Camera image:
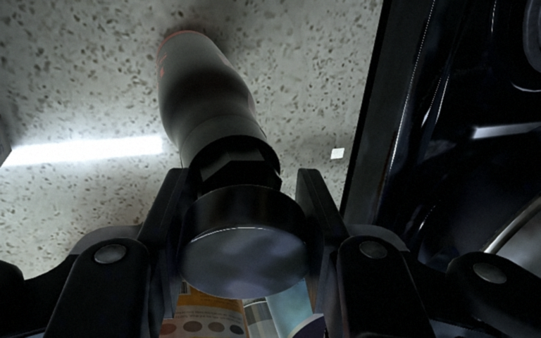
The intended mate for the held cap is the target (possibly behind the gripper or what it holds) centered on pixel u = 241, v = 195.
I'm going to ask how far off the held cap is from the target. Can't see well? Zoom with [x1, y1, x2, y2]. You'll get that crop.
[130, 90, 340, 300]
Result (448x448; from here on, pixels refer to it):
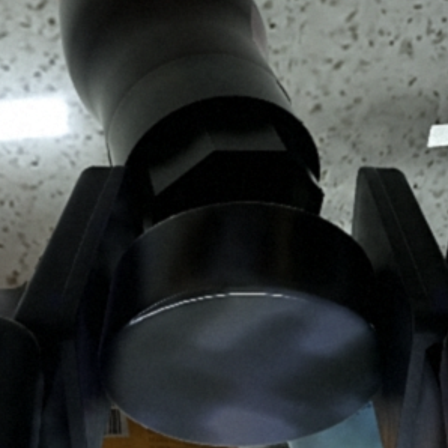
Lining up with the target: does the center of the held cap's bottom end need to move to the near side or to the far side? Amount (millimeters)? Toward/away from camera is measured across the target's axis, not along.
3 mm to the far side
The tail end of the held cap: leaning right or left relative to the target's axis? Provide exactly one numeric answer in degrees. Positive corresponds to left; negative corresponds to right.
16
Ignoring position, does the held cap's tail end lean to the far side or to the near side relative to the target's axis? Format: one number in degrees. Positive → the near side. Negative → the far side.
-5
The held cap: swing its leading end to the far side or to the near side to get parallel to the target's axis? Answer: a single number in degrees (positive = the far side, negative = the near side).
5
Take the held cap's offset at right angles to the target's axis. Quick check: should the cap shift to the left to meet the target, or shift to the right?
It should shift to the right.
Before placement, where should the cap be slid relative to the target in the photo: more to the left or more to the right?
It should be slid more to the right.
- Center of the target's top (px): (238, 224)
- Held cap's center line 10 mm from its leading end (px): (245, 360)
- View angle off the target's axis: 39°
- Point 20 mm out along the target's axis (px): (275, 317)
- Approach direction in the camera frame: [-0.30, -0.52, 0.80]
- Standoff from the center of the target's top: 17 mm
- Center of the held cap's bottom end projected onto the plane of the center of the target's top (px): (217, 213)
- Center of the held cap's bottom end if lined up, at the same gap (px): (268, 302)
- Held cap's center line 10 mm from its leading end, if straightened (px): (266, 349)
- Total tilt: 17°
